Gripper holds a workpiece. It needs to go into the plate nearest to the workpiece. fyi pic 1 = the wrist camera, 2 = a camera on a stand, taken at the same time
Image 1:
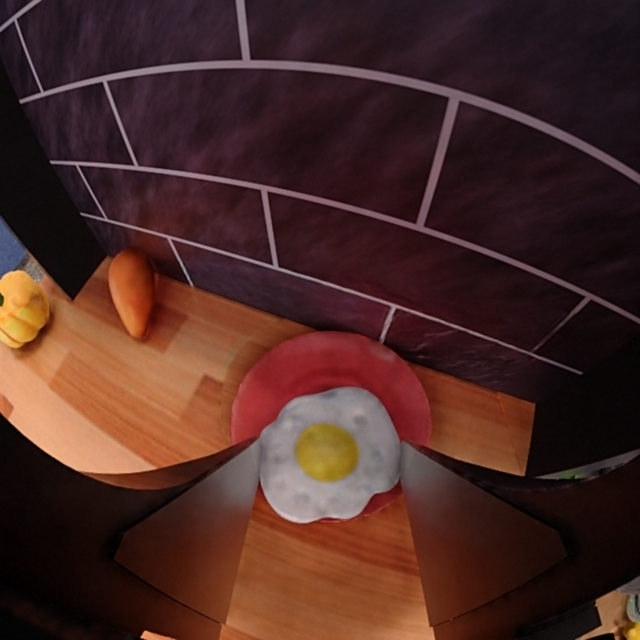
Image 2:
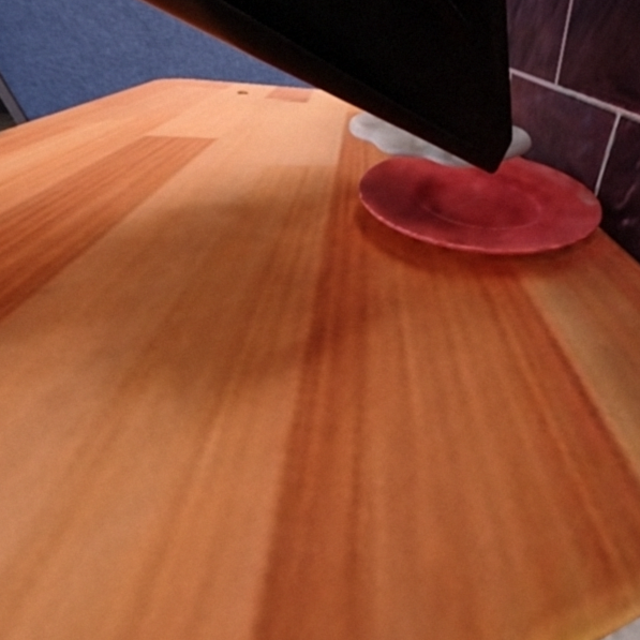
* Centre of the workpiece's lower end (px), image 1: (328, 454)
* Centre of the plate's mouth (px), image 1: (334, 421)
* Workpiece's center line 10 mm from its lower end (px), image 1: (328, 451)
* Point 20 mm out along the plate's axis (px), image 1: (336, 410)
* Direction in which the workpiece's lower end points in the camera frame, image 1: [0.00, 0.49, 0.87]
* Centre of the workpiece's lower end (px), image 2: (444, 141)
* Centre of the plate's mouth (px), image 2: (485, 188)
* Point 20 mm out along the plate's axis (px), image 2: (490, 138)
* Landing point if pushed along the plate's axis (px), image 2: (442, 192)
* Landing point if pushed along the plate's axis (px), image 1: (327, 459)
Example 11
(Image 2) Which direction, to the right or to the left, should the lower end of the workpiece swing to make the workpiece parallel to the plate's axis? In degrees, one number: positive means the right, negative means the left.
-1
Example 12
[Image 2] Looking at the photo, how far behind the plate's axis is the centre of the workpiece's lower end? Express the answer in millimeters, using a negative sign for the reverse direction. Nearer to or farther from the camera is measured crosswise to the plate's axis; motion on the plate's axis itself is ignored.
-7.9
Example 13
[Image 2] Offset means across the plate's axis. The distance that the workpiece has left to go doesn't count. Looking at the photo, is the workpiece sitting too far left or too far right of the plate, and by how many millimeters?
Too far left, 16.5 mm
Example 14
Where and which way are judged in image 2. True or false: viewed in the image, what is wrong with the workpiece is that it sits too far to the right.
False
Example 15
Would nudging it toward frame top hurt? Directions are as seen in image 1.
No
